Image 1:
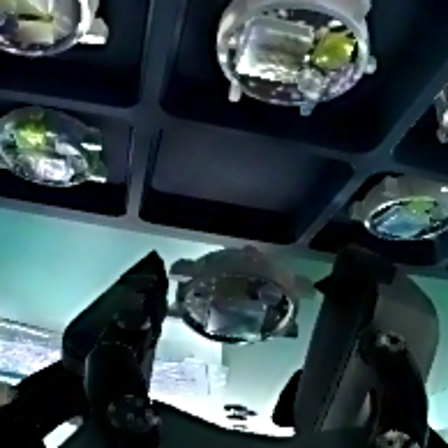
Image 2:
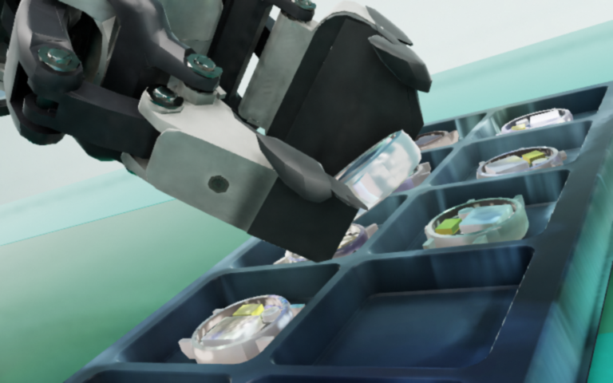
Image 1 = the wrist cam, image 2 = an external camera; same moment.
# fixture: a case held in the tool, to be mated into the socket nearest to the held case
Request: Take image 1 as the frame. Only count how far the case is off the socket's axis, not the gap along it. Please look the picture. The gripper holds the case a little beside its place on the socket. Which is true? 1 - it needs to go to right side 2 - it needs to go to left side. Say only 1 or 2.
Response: 2
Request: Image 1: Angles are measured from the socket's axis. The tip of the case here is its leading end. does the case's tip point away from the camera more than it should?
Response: yes
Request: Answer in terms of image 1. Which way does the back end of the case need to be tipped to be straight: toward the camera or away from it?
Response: The back end needs to be tipped away from the camera.
